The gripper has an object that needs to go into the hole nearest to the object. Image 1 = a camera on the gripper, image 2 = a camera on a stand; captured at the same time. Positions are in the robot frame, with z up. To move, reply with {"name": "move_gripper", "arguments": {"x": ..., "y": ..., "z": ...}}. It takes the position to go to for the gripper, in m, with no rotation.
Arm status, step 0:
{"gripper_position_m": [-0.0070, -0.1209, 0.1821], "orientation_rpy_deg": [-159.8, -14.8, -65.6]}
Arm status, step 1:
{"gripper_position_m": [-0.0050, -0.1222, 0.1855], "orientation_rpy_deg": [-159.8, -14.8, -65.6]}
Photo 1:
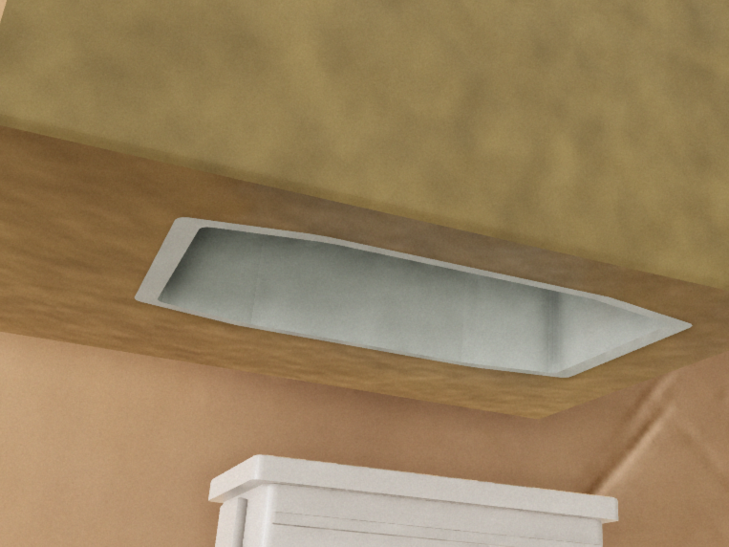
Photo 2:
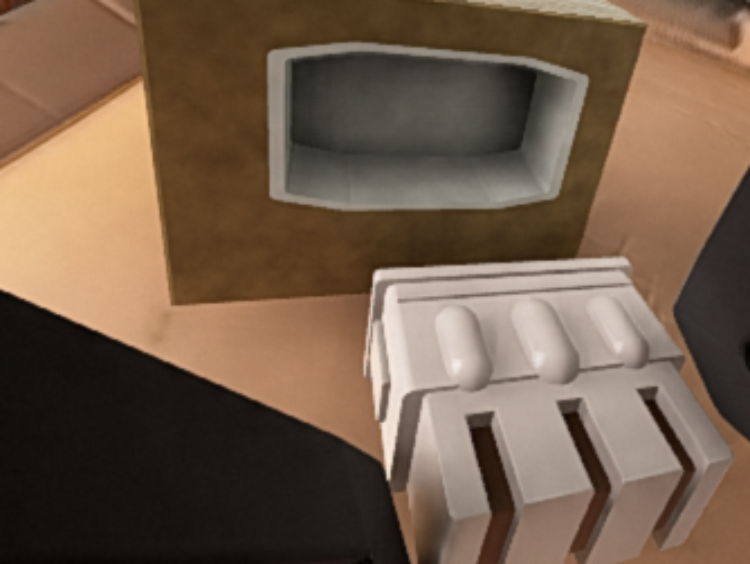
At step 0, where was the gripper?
[-0.0070, -0.1209, 0.1821]
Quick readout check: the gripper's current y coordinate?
-0.1222
